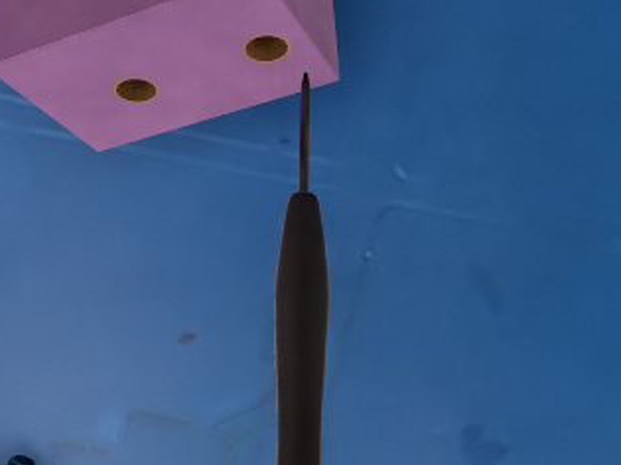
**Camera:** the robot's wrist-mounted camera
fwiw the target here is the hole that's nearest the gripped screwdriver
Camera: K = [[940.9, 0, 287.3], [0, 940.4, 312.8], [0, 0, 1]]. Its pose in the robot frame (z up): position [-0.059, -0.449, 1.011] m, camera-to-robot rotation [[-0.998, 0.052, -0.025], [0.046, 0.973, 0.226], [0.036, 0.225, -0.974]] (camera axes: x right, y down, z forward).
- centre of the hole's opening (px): [266, 48]
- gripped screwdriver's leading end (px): [305, 72]
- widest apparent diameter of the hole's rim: 42 px
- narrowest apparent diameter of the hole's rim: 25 px
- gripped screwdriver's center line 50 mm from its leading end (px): [301, 333]
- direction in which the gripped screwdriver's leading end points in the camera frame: [0.02, -0.94, 0.33]
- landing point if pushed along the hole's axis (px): [304, 55]

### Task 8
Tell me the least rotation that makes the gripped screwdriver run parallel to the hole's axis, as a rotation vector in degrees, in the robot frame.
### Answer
[0, -2, 4]

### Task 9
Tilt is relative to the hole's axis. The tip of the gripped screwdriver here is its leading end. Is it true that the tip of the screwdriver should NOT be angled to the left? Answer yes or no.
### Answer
no

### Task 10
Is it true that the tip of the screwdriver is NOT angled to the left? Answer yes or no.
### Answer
yes

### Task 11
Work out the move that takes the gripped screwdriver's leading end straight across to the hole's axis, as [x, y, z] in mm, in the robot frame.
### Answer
[6.9, -1.3, 2.0]

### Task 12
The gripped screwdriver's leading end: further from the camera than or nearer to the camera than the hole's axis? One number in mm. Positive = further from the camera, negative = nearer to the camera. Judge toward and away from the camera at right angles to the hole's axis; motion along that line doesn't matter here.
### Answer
2.7

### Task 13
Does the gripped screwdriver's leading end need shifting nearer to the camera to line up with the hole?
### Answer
yes

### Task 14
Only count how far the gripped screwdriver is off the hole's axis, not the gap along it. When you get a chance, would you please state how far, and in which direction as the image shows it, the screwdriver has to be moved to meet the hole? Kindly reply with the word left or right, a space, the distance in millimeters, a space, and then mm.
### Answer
left 6.8 mm

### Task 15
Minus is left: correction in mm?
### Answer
-6.8 mm

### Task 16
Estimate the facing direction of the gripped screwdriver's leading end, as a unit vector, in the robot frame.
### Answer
[-0.08, -0.84, -0.54]
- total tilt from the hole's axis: 5°
